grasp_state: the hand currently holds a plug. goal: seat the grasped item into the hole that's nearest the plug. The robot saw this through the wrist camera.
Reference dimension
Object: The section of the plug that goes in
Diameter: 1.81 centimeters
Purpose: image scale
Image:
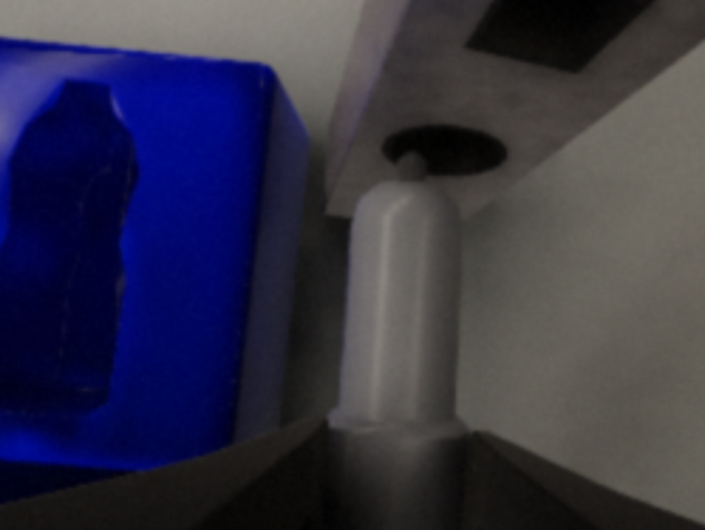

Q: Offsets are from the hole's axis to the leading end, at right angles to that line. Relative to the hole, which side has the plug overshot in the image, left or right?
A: Left

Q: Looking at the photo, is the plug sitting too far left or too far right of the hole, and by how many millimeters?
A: Too far left, 5.3 mm

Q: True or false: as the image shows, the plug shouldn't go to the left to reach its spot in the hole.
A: True

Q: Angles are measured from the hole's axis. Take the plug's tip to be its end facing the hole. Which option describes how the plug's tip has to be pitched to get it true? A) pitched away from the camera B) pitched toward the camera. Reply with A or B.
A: A

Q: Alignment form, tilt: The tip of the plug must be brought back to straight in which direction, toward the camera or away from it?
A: The tip must be brought back 5° away from the camera.

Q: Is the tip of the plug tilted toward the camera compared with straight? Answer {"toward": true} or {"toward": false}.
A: {"toward": true}

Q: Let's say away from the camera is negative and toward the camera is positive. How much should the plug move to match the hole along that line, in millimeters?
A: -7.5 mm
